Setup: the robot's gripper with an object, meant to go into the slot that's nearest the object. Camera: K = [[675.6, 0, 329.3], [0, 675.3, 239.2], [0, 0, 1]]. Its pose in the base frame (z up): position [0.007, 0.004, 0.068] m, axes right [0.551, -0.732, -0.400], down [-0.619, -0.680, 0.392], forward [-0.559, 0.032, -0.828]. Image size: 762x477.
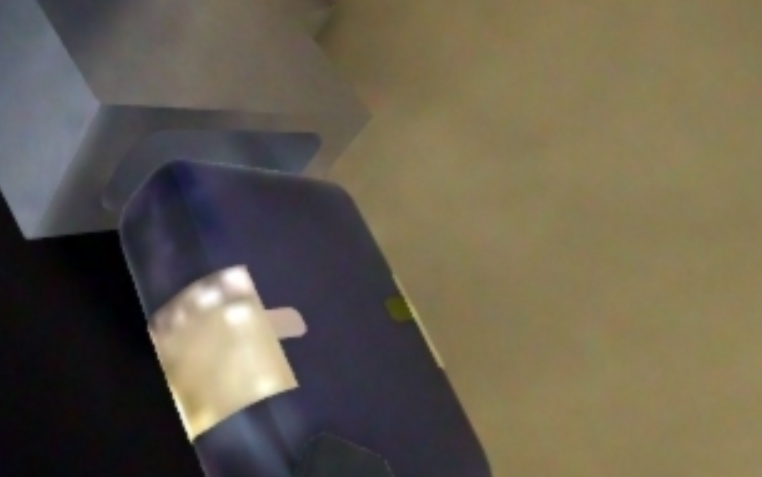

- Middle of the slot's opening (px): (223, 169)
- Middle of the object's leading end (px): (234, 185)
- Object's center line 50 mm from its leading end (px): (325, 386)
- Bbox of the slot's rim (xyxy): [89, 128, 333, 214]
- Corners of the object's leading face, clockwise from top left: (166, 148), (327, 174), (284, 211), (122, 198)
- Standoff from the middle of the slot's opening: 10 mm
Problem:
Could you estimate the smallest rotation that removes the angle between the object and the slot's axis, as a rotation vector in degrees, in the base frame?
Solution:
[6, 2, 5]
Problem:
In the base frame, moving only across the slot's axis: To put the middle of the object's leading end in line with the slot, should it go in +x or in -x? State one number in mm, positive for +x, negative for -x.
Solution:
-6
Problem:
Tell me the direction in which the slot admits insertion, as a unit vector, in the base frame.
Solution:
[0.00, 0.93, -0.36]
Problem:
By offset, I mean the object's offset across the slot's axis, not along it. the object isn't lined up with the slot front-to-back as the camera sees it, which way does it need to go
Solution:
back, away from the camera
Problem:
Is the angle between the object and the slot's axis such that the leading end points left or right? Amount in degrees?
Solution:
Right, 8°
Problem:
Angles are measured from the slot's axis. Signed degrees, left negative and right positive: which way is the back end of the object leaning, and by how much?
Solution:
-8°
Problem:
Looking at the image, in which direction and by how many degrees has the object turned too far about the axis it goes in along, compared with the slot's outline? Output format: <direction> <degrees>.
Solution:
clockwise 5
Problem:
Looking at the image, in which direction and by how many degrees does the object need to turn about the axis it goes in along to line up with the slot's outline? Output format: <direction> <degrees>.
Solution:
counterclockwise 5
